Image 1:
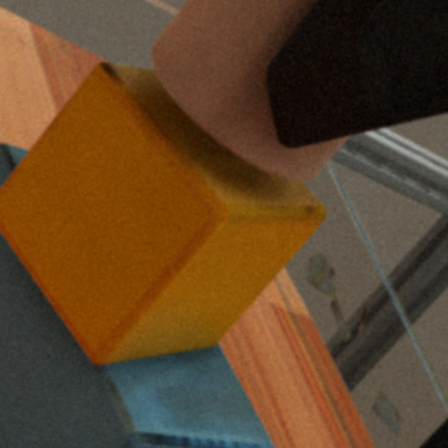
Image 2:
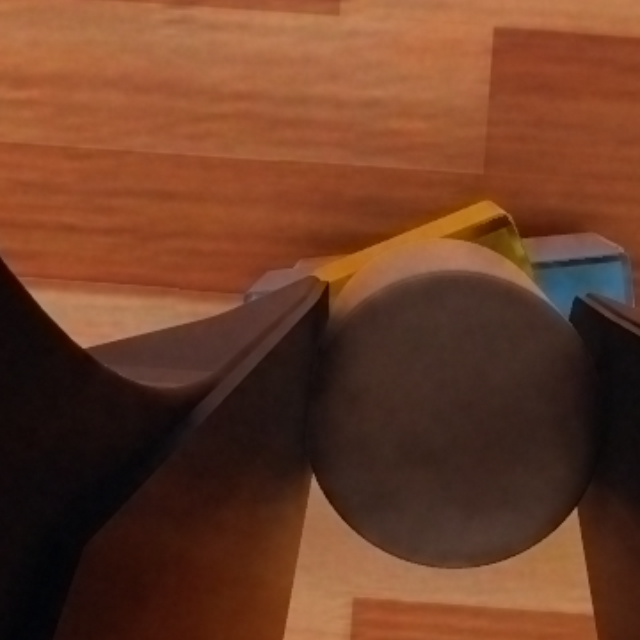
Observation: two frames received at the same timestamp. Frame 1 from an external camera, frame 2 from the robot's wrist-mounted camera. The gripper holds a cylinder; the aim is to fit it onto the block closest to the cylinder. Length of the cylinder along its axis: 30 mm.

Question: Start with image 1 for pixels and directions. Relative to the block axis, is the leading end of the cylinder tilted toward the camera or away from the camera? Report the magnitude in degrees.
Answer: 0°

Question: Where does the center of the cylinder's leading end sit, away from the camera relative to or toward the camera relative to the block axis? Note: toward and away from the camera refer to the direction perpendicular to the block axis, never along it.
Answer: Toward

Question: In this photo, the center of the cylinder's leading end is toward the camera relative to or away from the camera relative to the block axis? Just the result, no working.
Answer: Toward

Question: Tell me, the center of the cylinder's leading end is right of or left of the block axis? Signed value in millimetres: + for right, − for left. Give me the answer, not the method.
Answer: -1

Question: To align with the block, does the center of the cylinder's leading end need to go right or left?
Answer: Right
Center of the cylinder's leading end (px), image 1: (232, 111)
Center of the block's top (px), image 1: (219, 136)
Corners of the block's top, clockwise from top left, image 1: (96, 56), (214, 76), (334, 212), (225, 212)
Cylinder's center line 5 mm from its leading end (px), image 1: (254, 85)
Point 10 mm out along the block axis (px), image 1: (262, 84)
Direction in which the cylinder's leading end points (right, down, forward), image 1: [-0.61, 0.75, 0.25]
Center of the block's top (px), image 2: (444, 361)
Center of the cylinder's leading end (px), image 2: (439, 356)
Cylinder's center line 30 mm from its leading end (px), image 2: (452, 420)
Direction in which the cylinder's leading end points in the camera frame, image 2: [0.01, -0.03, 1.00]
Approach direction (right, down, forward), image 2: [0.02, -0.02, 1.00]
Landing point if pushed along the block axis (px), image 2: (438, 348)
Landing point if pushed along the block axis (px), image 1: (212, 136)
